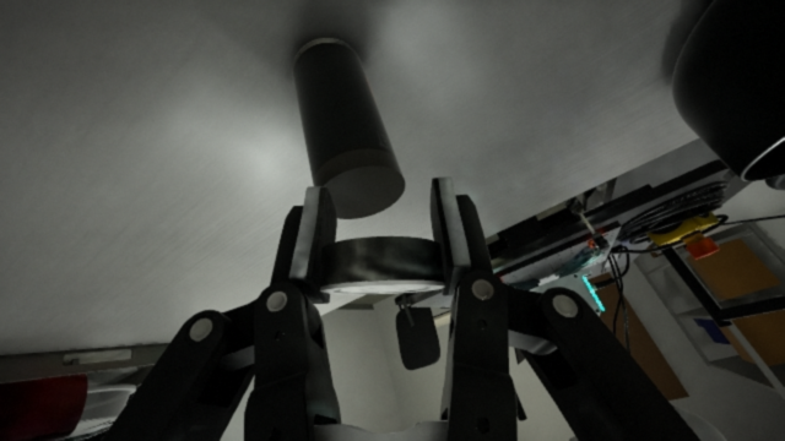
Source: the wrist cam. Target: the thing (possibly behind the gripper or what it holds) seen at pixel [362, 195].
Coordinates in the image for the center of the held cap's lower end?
(382, 251)
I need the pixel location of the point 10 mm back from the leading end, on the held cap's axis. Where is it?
(382, 281)
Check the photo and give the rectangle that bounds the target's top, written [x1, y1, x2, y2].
[316, 166, 405, 219]
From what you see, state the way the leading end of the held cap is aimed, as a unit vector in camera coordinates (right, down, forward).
[-0.04, -0.95, 0.30]
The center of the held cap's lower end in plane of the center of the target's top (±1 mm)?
No
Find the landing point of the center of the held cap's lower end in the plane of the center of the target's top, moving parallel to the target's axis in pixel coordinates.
(358, 170)
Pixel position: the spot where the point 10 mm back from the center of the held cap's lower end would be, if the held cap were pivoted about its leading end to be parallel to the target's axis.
(390, 278)
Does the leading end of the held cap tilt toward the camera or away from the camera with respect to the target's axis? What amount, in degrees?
10 deg toward
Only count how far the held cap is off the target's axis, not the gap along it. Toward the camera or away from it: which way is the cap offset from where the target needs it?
Toward
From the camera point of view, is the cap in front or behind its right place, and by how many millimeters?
In front, 18.5 mm
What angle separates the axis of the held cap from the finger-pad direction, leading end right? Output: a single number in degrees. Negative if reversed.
+1
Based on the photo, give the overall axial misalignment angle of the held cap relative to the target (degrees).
17
